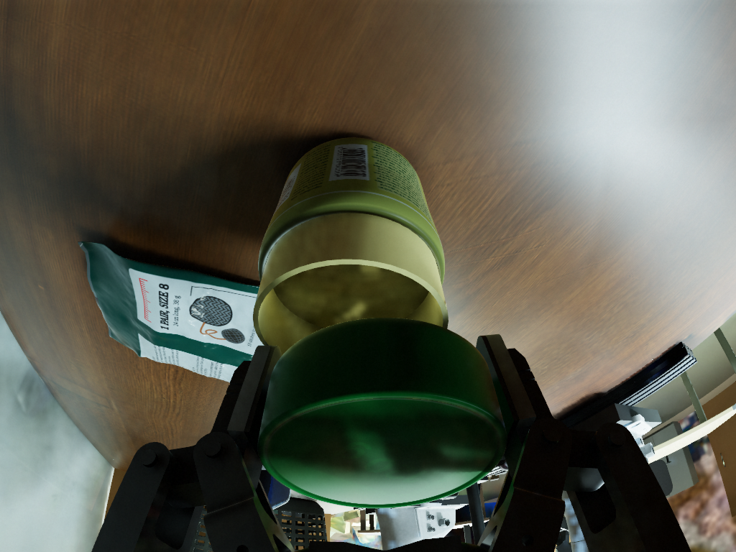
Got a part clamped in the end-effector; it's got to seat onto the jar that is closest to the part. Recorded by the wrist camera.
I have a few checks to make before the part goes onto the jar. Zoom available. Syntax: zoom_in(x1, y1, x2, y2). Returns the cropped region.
zoom_in(140, 112, 580, 552)
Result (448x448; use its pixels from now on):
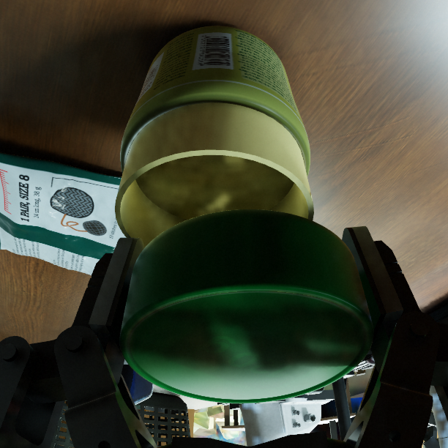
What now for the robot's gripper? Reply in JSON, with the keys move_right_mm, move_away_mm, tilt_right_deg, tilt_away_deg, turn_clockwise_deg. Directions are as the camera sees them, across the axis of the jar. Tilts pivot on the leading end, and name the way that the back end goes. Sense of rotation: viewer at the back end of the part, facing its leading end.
{"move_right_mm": -9.0, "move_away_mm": -11.1, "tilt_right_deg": 1, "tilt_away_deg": 13, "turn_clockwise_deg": 0}
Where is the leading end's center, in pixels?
(245, 296)
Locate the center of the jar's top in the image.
(214, 224)
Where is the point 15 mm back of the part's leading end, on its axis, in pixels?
(246, 338)
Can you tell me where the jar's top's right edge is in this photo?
(313, 221)
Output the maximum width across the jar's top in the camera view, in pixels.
198
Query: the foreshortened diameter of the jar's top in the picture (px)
121
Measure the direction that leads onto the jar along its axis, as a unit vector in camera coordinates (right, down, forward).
[-0.02, -0.70, 0.71]
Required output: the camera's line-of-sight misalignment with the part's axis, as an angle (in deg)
53
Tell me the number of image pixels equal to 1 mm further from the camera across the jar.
1.9
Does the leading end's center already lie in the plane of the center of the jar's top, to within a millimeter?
no
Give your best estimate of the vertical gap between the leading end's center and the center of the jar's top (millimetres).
19
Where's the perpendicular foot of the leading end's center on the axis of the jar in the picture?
(213, 281)
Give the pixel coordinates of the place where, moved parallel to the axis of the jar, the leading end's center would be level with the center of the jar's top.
(242, 243)
